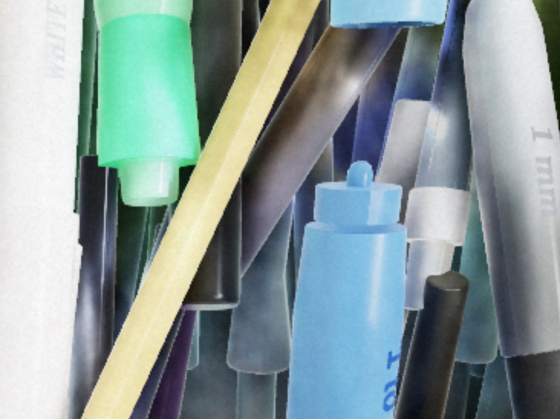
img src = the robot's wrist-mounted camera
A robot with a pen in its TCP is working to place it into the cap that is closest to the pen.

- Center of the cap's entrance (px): (386, 24)
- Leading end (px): (360, 160)
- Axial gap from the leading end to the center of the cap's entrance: 19 mm
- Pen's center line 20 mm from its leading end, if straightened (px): (350, 291)
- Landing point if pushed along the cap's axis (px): (371, 24)
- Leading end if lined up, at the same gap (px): (375, 160)
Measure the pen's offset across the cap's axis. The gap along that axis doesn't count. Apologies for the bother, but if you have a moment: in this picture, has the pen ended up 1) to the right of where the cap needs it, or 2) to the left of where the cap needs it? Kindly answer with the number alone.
2
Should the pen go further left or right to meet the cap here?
right
